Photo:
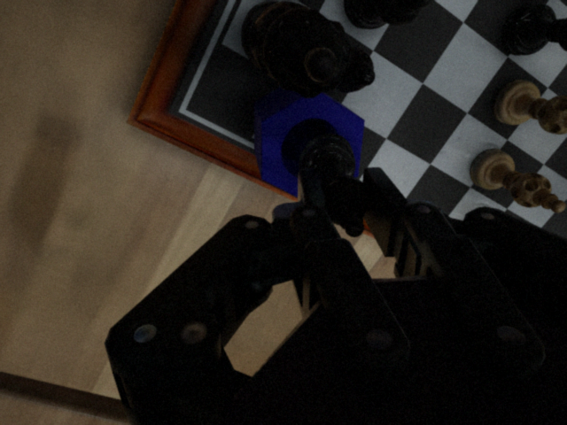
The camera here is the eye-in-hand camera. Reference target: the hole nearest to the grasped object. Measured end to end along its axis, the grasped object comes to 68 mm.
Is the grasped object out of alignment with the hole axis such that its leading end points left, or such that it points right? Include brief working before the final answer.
Leading end at (327, 161)
50 mm back along its center line: (345, 206)
If it were straight, that would be at (357, 202)
The difference has a component of 11.5 px left
At about 2.41 px/mm, that's 11.5 / 2.41 = 4.8 mm
Its tail end leans asin(4.8 / 50) = 6° that way, so its leading end points right
Final answer: right

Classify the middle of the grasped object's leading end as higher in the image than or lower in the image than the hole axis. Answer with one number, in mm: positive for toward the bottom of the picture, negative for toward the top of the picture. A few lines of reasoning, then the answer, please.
Leading end at (327, 161), hole at (312, 150)
Gap along the axis ≈ 3.1 mm
Pushed straight in, it lands at (325, 159)
Its miss has a component of 9.7 px toward the bottom of the picture
Scale that way ≈ 1.85 px/mm
Offset = 9.7 / 1.85 = 5.2 mm
Final answer: 5.2

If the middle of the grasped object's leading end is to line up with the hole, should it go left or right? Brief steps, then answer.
Leading end at (327, 161), hole at (312, 150)
Gap along the axis ≈ 3.1 mm
Pushed straight in, it lands at (325, 159)
Its miss has a component of 13.9 px right
Scale that way ≈ 1.89 px/mm
Offset = 13.9 / 1.89 = 7.4 mm
Final answer: left

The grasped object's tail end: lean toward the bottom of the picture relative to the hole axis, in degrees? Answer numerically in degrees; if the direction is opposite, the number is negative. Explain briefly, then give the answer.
Leading end at (327, 161)
50 mm back along its center line: (345, 206)
If it were straight, that would be at (357, 202)
The difference has a component of 4.0 px toward the bottom of the picture
At about 2.25 px/mm, that's 4.0 / 2.25 = 1.8 mm
Its tail end leans asin(1.8 / 50) = 2° that way, so its leading end points toward the top of the picture
Final answer: 2
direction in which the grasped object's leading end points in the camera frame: [-0.05, -0.48, 0.88]
